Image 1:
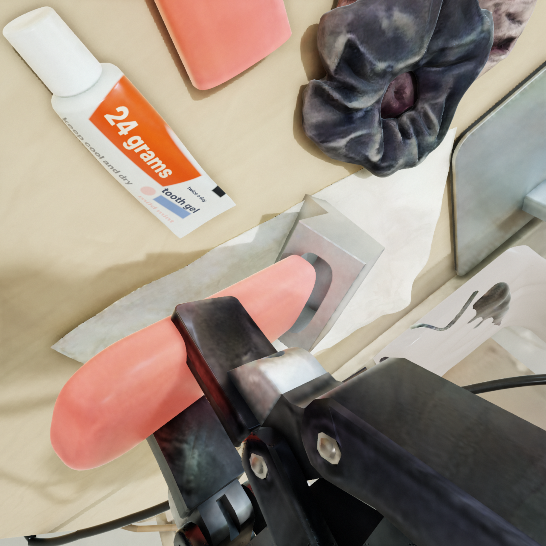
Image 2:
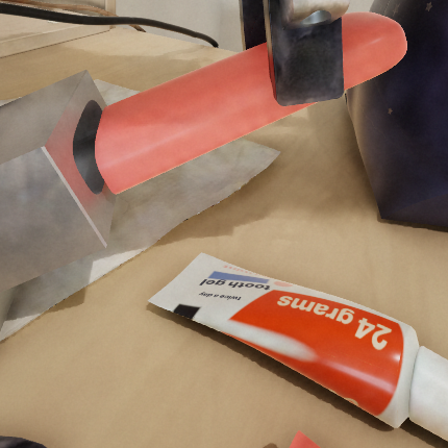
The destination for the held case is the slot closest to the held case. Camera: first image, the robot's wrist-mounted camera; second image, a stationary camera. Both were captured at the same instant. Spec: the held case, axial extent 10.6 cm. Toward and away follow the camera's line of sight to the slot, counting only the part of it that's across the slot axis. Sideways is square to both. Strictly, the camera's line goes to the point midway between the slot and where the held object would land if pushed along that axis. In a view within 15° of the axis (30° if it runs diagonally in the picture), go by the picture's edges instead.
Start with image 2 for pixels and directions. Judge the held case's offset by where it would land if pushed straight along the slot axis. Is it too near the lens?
No
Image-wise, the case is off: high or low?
Low
